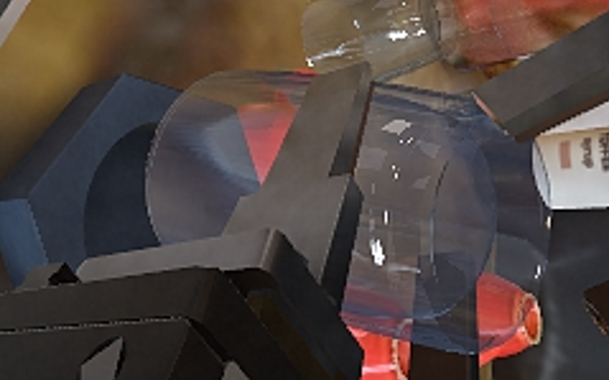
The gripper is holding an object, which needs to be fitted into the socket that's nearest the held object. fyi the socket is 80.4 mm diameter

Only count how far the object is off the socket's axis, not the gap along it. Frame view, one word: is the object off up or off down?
up
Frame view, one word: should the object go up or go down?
down
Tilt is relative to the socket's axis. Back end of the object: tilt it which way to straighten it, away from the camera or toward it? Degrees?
Away from the camera, 8°
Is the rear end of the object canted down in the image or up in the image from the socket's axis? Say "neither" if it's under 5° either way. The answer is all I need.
down
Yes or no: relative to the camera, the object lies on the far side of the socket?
Yes
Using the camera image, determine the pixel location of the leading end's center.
[236, 172]
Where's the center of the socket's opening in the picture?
[172, 217]
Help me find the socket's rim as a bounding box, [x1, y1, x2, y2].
[84, 120, 243, 325]
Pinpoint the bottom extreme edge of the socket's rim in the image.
[176, 323]
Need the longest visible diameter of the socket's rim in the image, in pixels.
205
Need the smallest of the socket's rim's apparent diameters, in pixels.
159
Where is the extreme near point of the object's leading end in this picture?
[143, 173]
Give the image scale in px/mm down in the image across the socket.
2.5
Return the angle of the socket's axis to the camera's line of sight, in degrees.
37
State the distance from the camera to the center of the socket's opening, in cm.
24.2 cm
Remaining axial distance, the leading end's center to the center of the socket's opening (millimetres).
35.5 mm
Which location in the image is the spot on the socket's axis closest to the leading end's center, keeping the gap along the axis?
[231, 216]
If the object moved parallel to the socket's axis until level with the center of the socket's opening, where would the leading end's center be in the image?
[178, 178]
